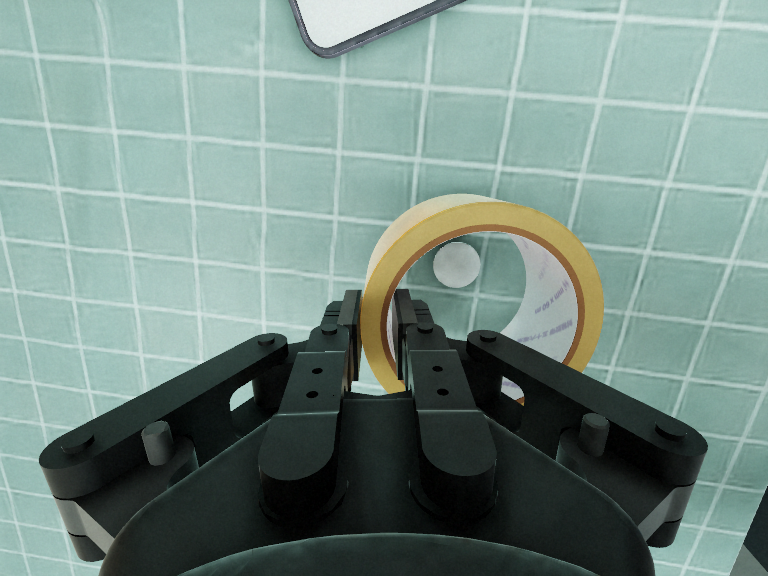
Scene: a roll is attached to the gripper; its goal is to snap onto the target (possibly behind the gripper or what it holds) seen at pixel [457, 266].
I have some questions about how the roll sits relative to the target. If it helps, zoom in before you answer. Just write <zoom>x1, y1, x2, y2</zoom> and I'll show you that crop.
<zoom>300, 80, 610, 390</zoom>
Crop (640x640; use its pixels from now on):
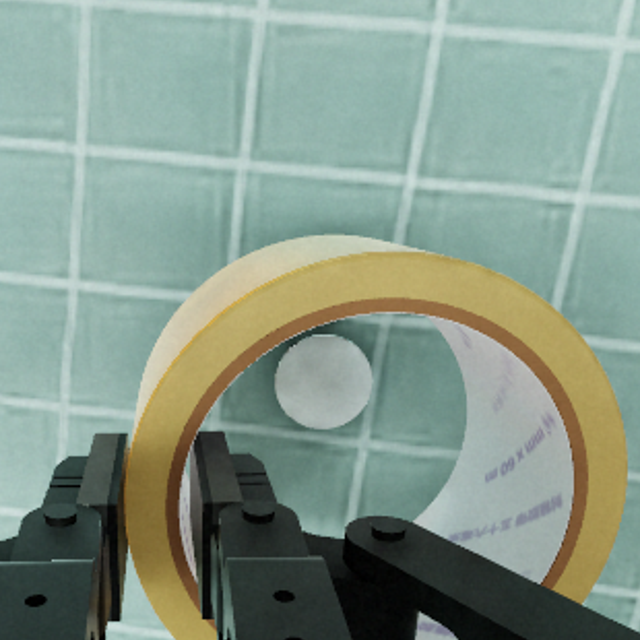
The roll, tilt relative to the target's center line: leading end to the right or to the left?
left
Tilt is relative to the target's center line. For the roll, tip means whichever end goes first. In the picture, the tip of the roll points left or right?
left
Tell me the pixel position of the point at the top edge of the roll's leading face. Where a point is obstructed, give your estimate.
(333, 234)
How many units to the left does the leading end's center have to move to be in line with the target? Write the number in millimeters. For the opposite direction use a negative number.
-3.6
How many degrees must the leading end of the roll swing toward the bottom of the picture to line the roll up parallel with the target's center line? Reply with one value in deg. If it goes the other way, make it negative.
0.3
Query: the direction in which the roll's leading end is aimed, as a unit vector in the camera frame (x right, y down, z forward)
[0.00, -0.29, 0.96]
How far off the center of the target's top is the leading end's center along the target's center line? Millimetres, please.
Can't tell exactly when looking along the axis: about 24 to 49 mm. A side view would help.
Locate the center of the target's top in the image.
(324, 384)
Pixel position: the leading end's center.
(321, 425)
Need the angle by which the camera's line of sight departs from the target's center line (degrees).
14.5
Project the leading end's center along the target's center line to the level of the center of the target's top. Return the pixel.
(311, 392)
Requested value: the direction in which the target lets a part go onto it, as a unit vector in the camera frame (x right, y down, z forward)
[0.09, -0.29, 0.95]
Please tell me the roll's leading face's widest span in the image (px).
376
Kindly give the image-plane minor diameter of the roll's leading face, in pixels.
350
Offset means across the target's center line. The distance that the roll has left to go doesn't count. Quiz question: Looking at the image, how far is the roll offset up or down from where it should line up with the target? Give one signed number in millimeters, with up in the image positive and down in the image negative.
-2.6 mm
